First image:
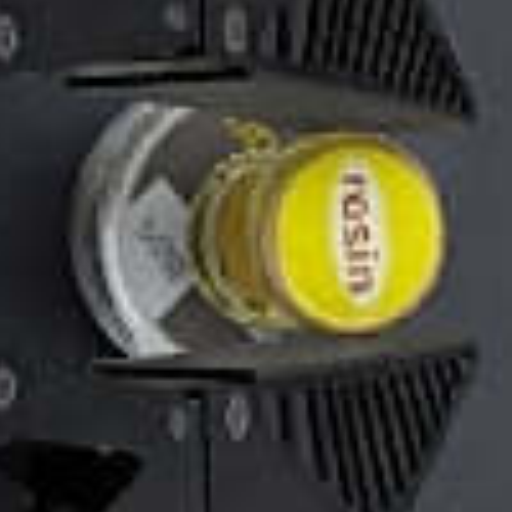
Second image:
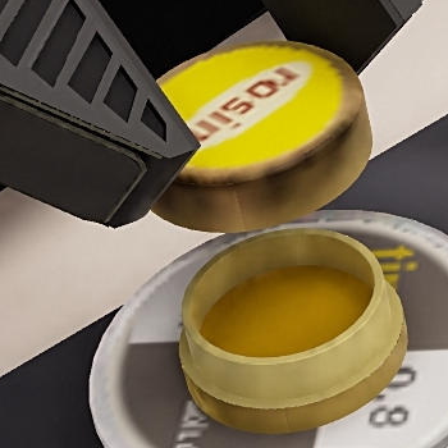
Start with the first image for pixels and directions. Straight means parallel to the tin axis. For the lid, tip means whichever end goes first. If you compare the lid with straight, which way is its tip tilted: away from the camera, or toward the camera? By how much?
Away from the camera, 2 degrees
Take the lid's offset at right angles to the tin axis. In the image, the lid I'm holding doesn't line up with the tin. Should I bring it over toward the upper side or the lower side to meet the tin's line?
lower
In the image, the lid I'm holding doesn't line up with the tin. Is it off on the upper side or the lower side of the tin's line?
upper
